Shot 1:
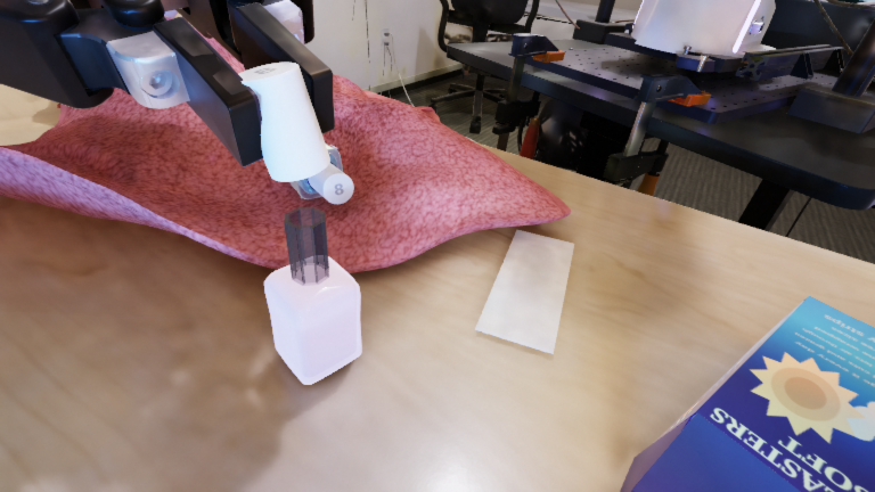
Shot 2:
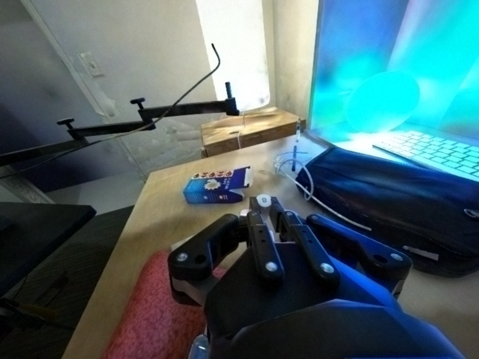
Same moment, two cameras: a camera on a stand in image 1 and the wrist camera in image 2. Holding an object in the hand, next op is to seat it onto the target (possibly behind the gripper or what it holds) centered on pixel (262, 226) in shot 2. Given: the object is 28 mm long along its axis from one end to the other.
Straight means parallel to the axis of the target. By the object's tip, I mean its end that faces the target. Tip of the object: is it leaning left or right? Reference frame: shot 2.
Left.
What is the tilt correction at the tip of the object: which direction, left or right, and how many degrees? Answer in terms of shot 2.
Right, 10.8°
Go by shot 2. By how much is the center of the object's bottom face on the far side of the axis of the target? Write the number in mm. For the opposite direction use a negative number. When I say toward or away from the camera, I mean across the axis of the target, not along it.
2.6
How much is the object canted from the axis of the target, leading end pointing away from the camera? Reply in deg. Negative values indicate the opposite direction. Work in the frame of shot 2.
7.9
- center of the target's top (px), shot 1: [305, 217]
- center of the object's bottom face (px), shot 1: [300, 167]
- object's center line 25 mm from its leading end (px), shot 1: [268, 80]
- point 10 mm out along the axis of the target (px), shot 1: [302, 189]
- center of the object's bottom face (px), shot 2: [261, 214]
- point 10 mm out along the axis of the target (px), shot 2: [261, 221]
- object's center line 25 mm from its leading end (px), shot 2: [263, 201]
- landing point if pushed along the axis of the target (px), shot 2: [262, 224]
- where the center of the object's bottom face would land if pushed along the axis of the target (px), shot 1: [306, 221]
